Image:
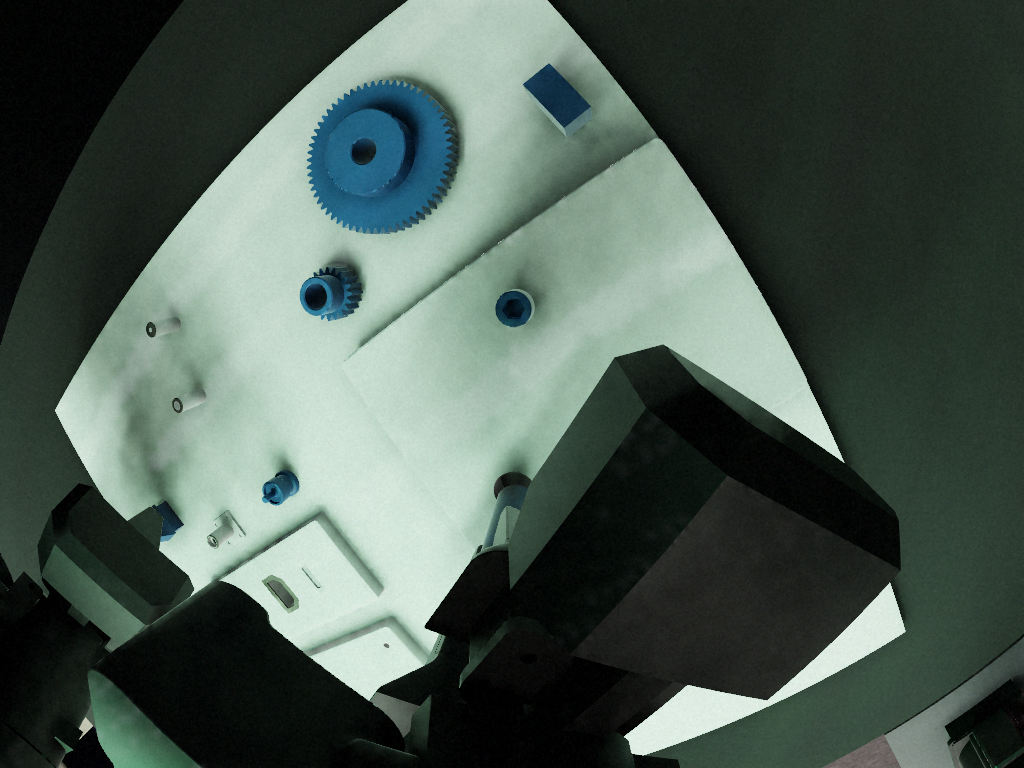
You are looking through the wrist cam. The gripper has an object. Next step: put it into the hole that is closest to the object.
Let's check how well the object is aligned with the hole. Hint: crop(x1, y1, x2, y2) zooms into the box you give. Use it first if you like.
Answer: crop(460, 440, 560, 540)
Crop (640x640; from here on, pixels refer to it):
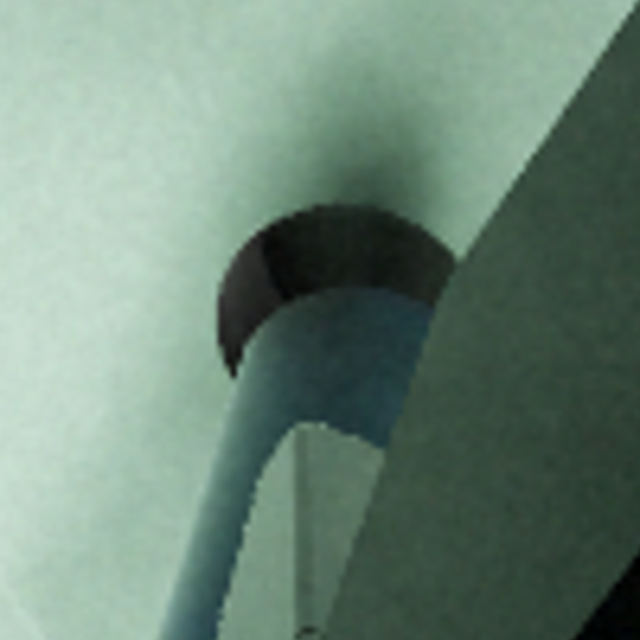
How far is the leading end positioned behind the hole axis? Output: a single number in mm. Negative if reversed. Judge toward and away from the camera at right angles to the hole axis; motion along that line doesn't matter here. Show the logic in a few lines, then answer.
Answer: Leading end at (364, 395), hole at (350, 330)
Gap along the axis ≈ 2.3 mm
Pushed straight in, it lands at (370, 378)
Its miss has a component of 38.4 px away from the viewer
Scale that way ≈ 14.25 px/mm
Offset = 38.4 / 14.25 = 2.7 mm
So: +2.7
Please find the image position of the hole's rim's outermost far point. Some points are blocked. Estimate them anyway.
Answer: (307, 441)
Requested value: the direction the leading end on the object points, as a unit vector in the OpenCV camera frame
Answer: [0.12, -0.29, 0.95]
